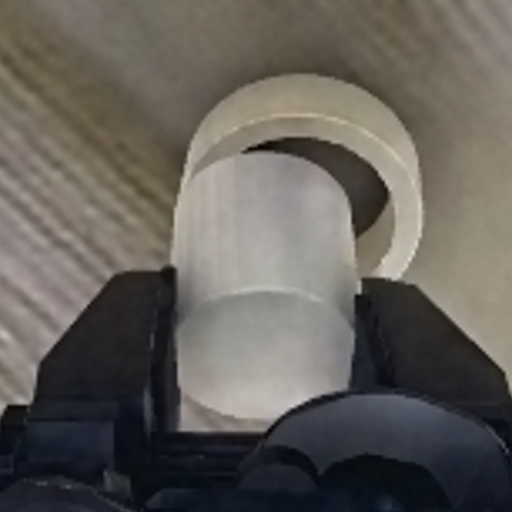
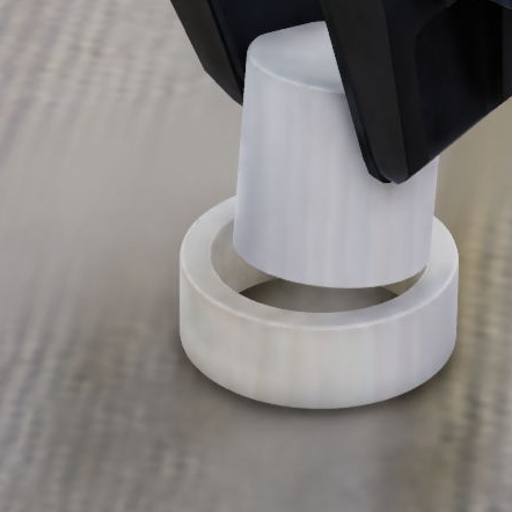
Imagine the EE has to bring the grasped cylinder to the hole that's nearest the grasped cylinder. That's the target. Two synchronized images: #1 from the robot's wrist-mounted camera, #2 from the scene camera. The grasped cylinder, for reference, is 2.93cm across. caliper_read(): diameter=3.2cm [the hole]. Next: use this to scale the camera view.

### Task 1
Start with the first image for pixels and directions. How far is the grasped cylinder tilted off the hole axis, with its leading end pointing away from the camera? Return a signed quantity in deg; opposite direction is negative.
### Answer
-9

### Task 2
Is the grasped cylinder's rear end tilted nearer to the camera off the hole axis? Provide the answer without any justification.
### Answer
No

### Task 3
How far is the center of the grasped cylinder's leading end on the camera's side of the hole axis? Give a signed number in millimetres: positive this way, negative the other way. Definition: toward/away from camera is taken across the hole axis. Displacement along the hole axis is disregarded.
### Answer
2.9

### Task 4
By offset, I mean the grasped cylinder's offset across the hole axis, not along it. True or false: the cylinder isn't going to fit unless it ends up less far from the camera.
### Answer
False

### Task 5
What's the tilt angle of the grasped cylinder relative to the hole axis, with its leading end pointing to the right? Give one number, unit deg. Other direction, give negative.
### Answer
-5

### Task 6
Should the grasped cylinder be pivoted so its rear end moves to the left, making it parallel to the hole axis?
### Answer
Yes
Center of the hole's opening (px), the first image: (298, 222)
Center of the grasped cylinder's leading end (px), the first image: (262, 219)
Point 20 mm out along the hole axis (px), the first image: (294, 292)
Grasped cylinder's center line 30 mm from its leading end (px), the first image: (264, 355)
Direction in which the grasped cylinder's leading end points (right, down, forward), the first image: [0.02, -0.67, 0.74]
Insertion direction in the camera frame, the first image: [0.09, -0.55, 0.83]
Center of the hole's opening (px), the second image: (319, 251)
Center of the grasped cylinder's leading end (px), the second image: (331, 249)
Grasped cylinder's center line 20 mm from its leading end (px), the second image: (341, 123)
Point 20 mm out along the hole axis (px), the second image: (321, 136)
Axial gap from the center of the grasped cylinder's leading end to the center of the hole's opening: 4.5 mm
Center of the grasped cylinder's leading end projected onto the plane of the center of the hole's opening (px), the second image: (330, 274)
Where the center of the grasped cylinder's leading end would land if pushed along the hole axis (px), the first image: (264, 205)

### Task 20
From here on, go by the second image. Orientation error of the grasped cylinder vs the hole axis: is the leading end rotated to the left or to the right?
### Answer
Left
